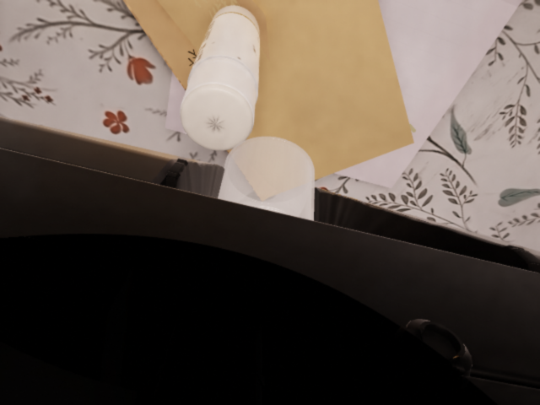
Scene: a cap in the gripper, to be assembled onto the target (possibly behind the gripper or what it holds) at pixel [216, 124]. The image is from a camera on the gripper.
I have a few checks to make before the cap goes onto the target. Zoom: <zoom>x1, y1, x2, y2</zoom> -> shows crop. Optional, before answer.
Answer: <zoom>110, 0, 390, 280</zoom>
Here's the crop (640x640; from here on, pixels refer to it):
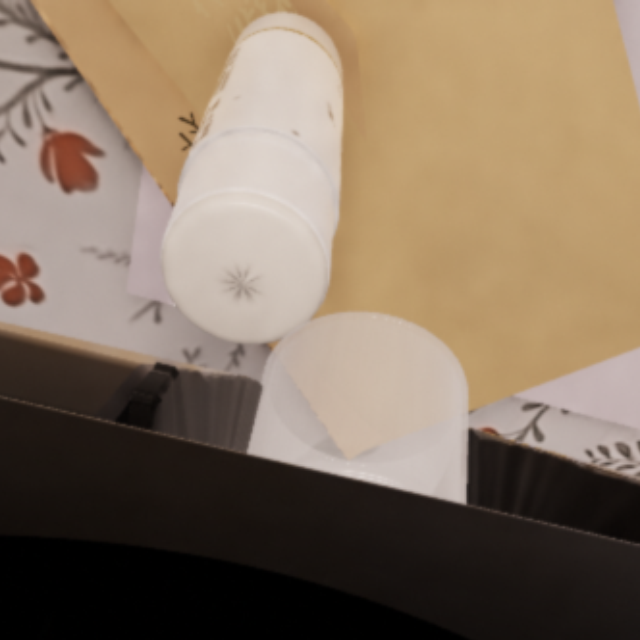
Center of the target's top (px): [242, 284]
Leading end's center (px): [364, 395]
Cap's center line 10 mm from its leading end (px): [357, 451]
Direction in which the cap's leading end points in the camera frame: [0.08, -0.73, 0.68]
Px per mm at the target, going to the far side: 6.5
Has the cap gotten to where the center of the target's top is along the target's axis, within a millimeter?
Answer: No
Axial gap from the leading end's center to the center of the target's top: 15.5 mm
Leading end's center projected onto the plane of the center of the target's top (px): [363, 328]
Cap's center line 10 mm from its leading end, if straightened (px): [365, 447]
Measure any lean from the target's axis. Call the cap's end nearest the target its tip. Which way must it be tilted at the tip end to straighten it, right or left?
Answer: left
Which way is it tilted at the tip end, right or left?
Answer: right
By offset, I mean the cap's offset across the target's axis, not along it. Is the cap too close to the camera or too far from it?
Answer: Too far
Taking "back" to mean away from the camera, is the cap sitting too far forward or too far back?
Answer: too far back
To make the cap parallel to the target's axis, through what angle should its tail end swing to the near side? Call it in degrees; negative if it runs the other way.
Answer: +5
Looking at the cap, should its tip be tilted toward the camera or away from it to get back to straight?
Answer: away
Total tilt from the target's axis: 7°
